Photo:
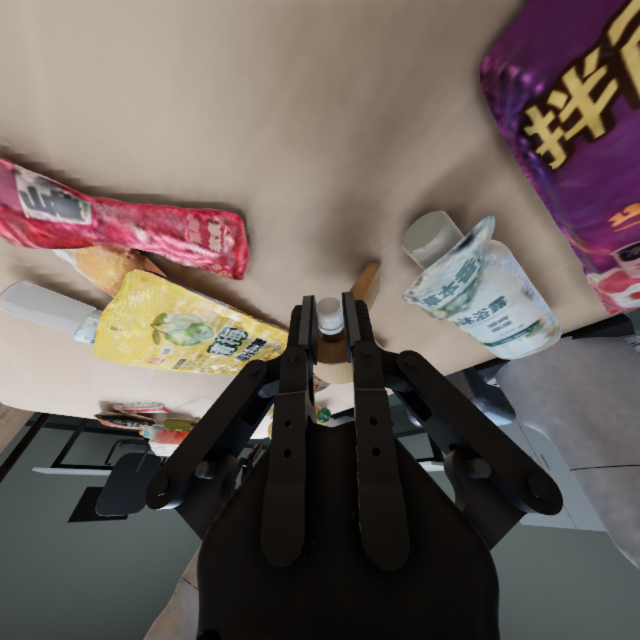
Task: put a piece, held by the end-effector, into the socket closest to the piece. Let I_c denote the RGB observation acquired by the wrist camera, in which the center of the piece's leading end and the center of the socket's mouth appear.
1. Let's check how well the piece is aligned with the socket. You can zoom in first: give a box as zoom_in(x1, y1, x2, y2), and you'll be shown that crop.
zoom_in(280, 280, 380, 380)
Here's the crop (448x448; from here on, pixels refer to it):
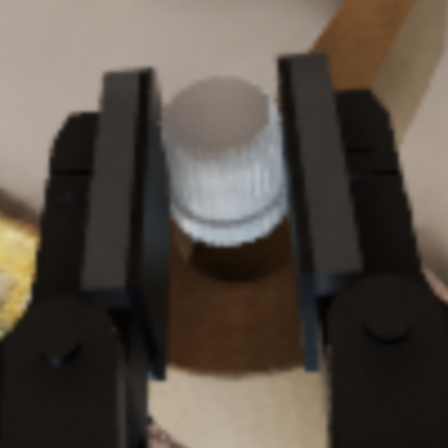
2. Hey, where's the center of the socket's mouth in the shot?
(242, 225)
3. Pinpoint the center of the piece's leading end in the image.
(230, 199)
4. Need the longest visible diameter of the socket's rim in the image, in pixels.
134 px
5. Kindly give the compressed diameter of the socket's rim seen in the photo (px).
108 px
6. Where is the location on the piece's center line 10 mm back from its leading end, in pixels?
(224, 153)
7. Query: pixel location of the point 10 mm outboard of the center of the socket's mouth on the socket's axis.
(233, 188)
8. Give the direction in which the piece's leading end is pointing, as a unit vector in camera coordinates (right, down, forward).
[0.12, 0.66, 0.74]
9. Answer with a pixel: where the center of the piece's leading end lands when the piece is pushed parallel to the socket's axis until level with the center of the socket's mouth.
(244, 257)
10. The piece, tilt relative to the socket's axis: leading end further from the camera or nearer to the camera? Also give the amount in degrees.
nearer, 2°
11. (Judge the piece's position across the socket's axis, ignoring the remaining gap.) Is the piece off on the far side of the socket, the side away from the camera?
No
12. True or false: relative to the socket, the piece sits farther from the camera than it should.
False
